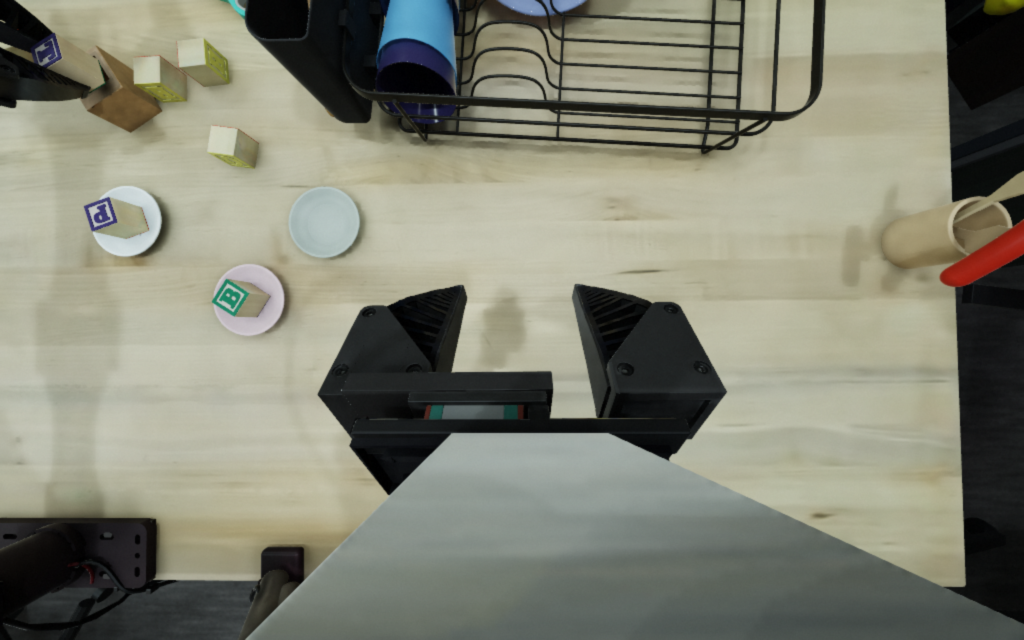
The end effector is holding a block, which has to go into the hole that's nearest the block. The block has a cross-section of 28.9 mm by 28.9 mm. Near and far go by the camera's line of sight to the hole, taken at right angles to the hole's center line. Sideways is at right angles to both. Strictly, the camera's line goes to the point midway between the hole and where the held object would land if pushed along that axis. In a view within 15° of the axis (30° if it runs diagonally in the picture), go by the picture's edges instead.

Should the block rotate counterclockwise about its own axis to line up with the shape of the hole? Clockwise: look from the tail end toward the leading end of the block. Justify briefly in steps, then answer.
Across its leading end, its midline runs from (80, 85) to (102, 71)
Matched to the hole, that would run from (80, 87) to (101, 70)
So it's rolled about 10° clockwise
Answer: yes
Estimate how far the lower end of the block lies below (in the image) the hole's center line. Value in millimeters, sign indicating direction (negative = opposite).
2.4
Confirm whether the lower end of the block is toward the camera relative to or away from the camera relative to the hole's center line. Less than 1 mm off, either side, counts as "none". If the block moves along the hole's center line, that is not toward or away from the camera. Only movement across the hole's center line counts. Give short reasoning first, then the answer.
Leading end at (91, 78), hole at (89, 75)
Gap along the axis ≈ 9.4 mm
Pushed straight in, it lands at (103, 85)
Its miss has a component of 16.6 px toward the camera
Scale that way ≈ 0.92 px/mm
Offset = 16.6 / 0.92 = 18.0 mm
Answer: toward
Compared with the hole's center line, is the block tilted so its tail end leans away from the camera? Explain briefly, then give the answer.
If it were straight, the block would be seen about 58° from end-on
It's seen about 65° from end-on
Its tail end leans 65 - 58 = 7° away from the camera, so its leading end points toward the camera
Answer: yes
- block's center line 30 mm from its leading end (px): (45, 52)
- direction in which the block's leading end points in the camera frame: [0.13, 0.08, 0.99]
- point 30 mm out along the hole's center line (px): (48, 51)
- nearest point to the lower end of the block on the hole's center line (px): (77, 68)
